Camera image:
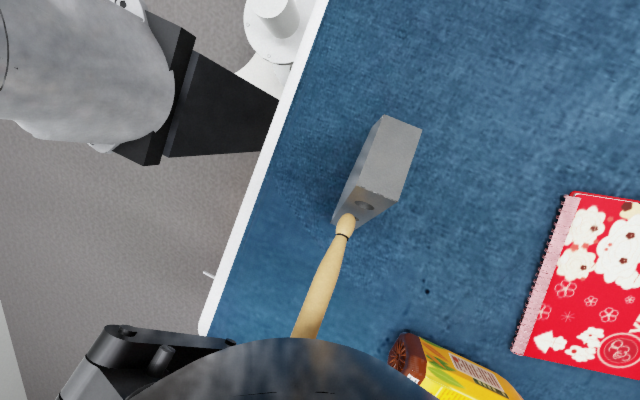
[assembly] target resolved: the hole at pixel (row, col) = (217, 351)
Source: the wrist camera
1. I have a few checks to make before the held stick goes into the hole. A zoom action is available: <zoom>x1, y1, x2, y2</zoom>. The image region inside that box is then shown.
<zoom>310, 160, 430, 280</zoom>
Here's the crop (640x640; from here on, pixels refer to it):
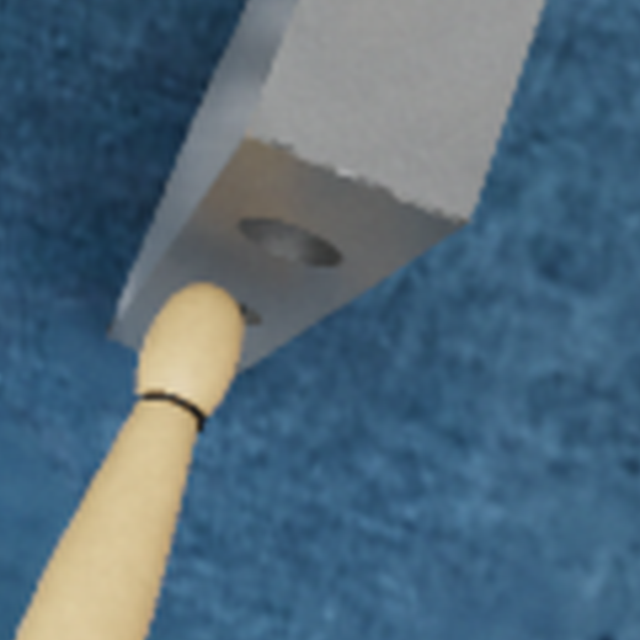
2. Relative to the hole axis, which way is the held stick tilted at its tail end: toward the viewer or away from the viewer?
toward
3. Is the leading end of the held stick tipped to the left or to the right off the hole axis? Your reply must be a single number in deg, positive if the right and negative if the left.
0
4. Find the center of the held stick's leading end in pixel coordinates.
x=215, y=290
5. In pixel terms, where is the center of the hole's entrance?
x=221, y=306
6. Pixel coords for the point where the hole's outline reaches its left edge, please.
x=179, y=290
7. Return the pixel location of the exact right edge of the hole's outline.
x=263, y=323
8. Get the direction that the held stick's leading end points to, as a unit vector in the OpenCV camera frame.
[0.37, -0.79, 0.49]
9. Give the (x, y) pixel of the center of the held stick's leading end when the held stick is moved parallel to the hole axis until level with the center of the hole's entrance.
x=226, y=262
